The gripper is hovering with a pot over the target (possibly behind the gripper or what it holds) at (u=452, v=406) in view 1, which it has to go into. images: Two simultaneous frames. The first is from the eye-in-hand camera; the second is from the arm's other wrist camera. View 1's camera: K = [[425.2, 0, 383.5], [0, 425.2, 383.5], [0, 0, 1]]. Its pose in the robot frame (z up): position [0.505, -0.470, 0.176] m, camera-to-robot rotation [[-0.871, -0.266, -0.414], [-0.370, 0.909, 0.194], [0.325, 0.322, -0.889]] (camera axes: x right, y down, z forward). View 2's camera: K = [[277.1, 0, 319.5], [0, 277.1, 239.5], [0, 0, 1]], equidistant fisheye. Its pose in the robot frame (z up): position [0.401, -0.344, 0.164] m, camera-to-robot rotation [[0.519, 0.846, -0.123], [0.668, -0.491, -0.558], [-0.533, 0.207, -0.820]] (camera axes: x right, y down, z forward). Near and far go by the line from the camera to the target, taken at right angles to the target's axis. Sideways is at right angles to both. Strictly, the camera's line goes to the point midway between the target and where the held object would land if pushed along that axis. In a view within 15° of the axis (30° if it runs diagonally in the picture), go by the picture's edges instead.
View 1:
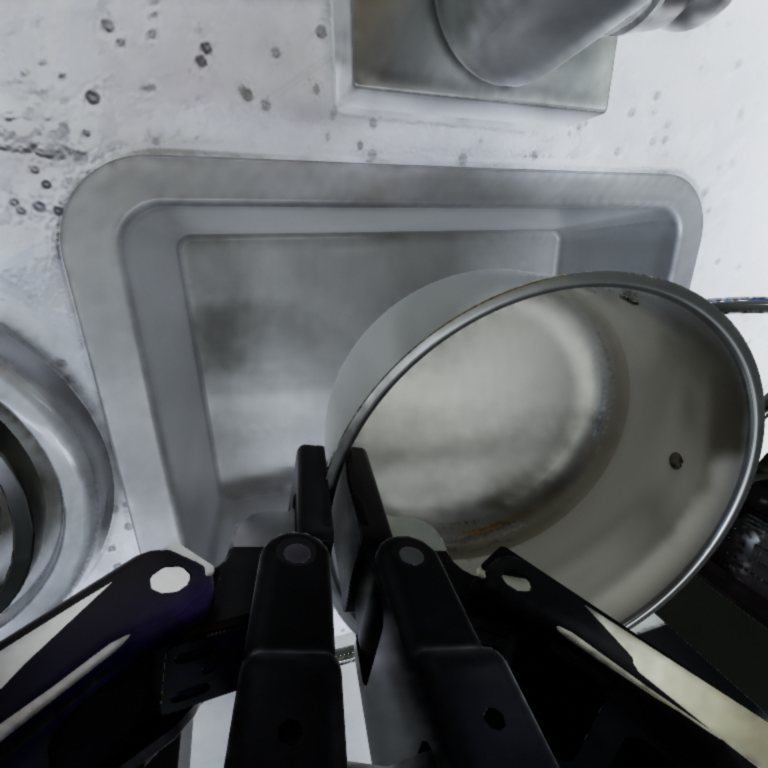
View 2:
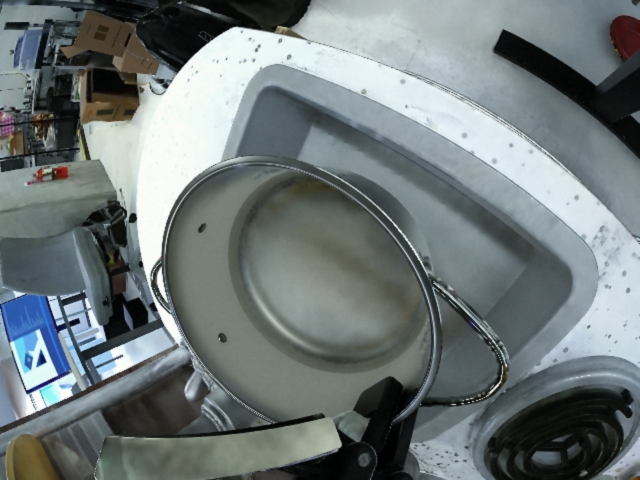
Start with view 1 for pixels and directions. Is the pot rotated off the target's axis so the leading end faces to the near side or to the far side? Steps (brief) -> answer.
Leading end at [470, 416]
50 mm back along its center line: [533, 489]
If it were straight, that would be at [554, 481]
The difference has a component of 9.7 px to the near side
At about 2.31 px/mm, that's 9.7 / 2.31 = 4.2 mm
Its rear end leans asin(4.2 / 50) = 5° that way, so its leading end points to the far side
So: far side

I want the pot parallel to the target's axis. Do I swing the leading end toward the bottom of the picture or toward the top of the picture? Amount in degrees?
7 deg down

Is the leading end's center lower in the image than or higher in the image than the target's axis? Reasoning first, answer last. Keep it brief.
Leading end at [470, 416], target at [452, 406]
Gap along the axis ≈ 12.3 mm
Pushed straight in, it lands at [455, 405]
Its miss has a component of 2.9 px toward the top of the picture
Scale that way ≈ 2.33 px/mm
Offset = 2.9 / 2.33 = 1.2 mm
So: higher

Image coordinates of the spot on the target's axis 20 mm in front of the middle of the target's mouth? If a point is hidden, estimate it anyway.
[476, 425]

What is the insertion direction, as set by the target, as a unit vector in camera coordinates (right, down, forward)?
[-0.32, -0.32, 0.89]

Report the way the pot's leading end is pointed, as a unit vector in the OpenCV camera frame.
[-0.19, -0.37, 0.91]

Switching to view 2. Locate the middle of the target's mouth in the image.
[339, 269]

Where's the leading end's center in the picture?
[326, 273]

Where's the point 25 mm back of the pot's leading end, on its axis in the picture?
[306, 292]

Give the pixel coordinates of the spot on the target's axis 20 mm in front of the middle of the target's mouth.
[322, 280]

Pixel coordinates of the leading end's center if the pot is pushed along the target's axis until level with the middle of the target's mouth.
[337, 267]
